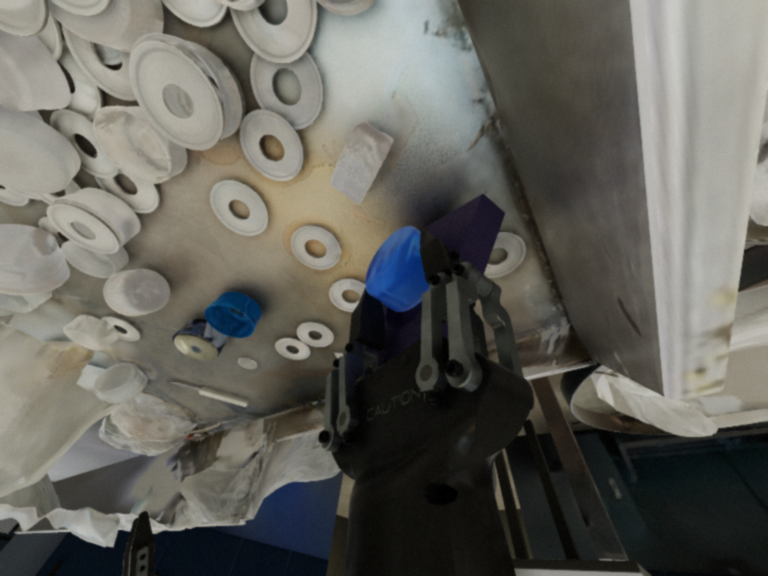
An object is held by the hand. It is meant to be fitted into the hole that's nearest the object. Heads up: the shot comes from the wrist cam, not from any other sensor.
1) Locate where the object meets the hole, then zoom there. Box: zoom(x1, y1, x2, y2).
zoom(340, 200, 510, 370)
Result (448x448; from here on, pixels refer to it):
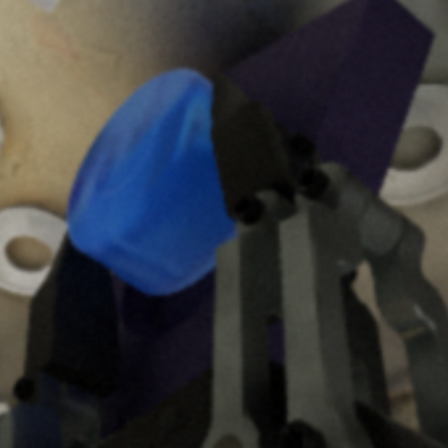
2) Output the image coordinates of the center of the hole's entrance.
(184, 245)
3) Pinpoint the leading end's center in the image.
(193, 200)
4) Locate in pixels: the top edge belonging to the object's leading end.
(252, 112)
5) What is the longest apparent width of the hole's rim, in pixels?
214 px
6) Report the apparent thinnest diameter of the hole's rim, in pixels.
87 px
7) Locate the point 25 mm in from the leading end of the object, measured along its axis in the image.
(125, 154)
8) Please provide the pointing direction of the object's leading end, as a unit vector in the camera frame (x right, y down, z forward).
[0.77, 0.47, 0.44]
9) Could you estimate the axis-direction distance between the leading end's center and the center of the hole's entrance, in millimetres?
5.5 mm
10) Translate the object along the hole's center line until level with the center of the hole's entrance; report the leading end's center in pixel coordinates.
(208, 210)
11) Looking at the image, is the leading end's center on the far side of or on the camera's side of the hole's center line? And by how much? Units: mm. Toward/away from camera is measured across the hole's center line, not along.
camera's side, 1.1 mm
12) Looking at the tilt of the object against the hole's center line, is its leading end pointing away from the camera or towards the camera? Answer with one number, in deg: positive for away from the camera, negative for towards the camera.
8
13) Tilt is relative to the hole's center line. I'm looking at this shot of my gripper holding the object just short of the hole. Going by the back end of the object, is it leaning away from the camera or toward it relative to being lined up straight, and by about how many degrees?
Toward the camera, 8°
